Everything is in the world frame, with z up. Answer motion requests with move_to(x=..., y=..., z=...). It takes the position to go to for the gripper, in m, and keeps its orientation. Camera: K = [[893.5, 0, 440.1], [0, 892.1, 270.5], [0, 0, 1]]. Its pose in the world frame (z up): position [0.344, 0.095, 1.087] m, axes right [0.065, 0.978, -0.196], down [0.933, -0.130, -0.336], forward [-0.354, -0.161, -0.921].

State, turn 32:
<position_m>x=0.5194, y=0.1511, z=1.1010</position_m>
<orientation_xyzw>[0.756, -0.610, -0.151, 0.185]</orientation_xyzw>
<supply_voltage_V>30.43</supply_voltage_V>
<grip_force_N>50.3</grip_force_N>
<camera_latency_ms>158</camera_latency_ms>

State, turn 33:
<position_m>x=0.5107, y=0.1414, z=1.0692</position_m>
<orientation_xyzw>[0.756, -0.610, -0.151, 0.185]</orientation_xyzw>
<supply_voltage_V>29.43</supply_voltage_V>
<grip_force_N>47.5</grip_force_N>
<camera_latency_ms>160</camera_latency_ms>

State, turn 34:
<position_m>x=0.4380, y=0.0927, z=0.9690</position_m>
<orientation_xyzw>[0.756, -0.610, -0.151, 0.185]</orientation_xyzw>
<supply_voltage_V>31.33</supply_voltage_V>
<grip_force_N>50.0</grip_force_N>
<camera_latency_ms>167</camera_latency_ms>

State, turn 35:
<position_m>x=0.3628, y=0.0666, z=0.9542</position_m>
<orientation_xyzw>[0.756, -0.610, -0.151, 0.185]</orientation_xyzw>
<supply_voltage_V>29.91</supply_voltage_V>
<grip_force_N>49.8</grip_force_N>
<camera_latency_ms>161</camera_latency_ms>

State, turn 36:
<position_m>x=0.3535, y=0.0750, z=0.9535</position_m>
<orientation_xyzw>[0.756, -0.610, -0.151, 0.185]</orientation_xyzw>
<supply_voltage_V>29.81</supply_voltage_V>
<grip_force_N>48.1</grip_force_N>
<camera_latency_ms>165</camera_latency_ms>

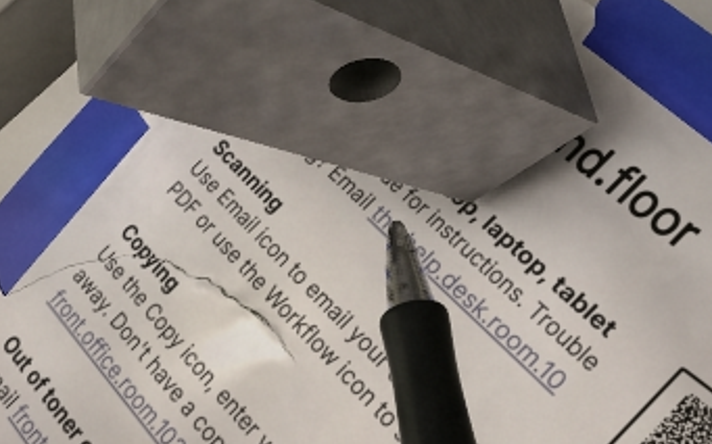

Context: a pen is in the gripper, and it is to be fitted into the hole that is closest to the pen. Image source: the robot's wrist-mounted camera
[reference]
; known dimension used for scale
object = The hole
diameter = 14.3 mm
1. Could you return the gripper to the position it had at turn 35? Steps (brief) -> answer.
Now at x=0.3535, y=0.0750, z=0.9535
Move by x=0.0093, y=-0.0084, z=0.0007
x: 0.3535 + 0.0093 = 0.3628
y: 0.0750 - 0.0084 = 0.0666
z: 0.9535 + 0.0007 = 0.9542
Answer: move_to(x=0.3628, y=0.0666, z=0.9542)
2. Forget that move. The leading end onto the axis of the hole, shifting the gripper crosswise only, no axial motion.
move_to(x=0.3536, y=0.0743, z=0.9497)
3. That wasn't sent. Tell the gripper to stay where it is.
move_to(x=0.3535, y=0.0750, z=0.9535)
